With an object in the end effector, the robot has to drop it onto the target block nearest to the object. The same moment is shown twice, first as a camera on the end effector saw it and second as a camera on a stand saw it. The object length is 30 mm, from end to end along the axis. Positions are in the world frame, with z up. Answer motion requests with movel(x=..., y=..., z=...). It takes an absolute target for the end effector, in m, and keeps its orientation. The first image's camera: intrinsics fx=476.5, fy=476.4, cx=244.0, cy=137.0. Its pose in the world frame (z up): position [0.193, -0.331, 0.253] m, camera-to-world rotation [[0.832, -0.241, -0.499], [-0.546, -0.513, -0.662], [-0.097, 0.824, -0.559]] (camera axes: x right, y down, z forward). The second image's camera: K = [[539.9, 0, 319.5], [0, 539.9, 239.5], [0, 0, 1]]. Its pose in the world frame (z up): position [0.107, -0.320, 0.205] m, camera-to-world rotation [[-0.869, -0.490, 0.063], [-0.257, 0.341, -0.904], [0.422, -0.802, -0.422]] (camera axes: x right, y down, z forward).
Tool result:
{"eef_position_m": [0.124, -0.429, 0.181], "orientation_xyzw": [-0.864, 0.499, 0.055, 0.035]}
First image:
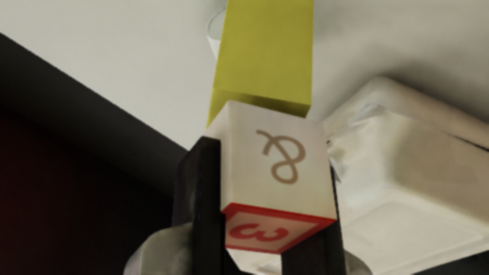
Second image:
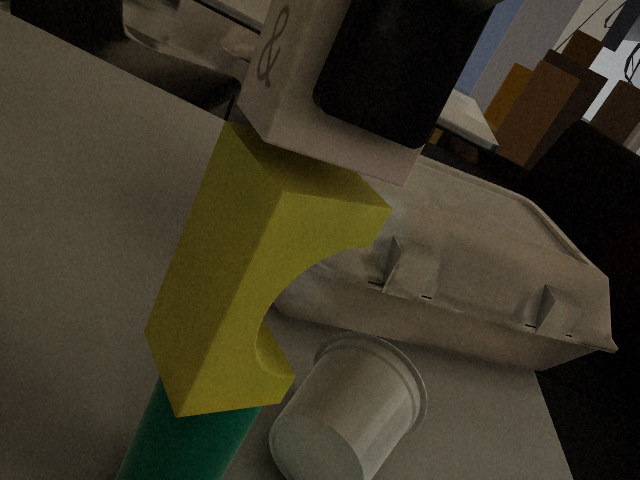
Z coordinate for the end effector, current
0.181

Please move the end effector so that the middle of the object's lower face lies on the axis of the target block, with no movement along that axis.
movel(x=0.123, y=-0.429, z=0.181)
